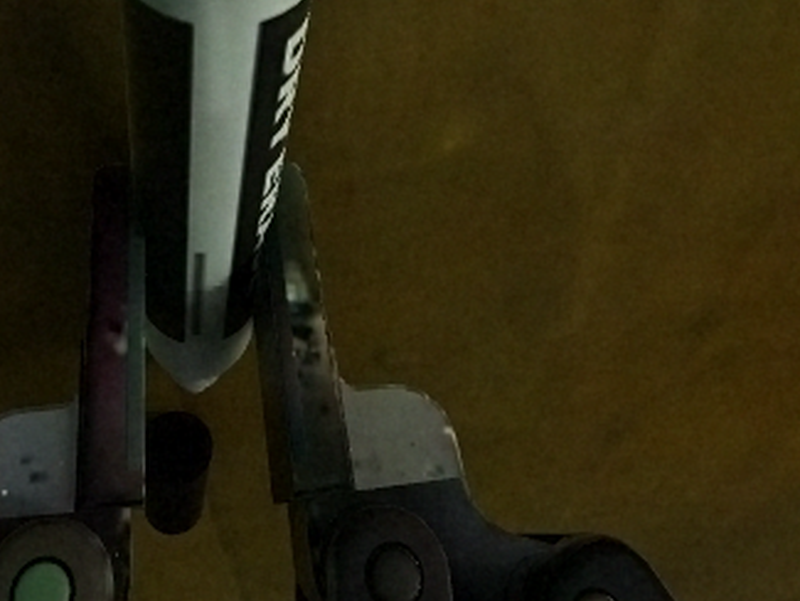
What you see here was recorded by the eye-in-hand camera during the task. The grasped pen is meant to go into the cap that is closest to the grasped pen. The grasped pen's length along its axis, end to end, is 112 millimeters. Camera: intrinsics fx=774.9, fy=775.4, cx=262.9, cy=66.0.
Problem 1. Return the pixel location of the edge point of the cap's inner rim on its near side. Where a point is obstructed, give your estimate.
(174,479)
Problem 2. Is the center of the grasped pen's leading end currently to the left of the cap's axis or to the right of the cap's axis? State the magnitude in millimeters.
right, 3.0 mm
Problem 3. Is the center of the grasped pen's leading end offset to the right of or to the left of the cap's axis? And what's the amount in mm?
right, 3.0 mm
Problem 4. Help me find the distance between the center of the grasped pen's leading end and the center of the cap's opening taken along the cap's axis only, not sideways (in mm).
21.3 mm
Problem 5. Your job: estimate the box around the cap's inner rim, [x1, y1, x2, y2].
[145, 417, 205, 478]
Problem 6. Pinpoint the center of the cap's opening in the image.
(175,447)
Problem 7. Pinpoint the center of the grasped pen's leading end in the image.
(194,378)
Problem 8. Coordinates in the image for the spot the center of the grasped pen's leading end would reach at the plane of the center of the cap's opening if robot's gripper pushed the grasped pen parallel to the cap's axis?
(191,434)
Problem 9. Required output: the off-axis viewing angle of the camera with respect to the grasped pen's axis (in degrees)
20.3 degrees
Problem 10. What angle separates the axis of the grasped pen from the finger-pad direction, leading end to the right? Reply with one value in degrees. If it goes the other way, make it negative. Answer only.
0.4
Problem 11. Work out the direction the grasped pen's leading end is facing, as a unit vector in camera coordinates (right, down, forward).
[-0.09, 0.67, 0.74]
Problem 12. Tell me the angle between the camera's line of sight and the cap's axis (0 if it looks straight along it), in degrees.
24.2 degrees
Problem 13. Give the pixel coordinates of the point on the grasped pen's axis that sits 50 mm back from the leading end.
(202,235)
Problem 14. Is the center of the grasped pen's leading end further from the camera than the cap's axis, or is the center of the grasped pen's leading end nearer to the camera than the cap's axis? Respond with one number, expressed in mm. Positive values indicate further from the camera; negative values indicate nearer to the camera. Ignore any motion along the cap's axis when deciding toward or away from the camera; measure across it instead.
2.5
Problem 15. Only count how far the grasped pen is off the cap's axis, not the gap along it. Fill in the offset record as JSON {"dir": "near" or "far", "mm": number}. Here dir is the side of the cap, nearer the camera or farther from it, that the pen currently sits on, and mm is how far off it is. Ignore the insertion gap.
{"dir": "far", "mm": 2.5}
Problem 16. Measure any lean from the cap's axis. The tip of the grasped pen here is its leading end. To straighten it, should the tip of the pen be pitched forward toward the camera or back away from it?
The tip should be pitched forward toward the camera.
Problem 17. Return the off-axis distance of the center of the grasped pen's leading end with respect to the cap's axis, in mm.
3.9 mm
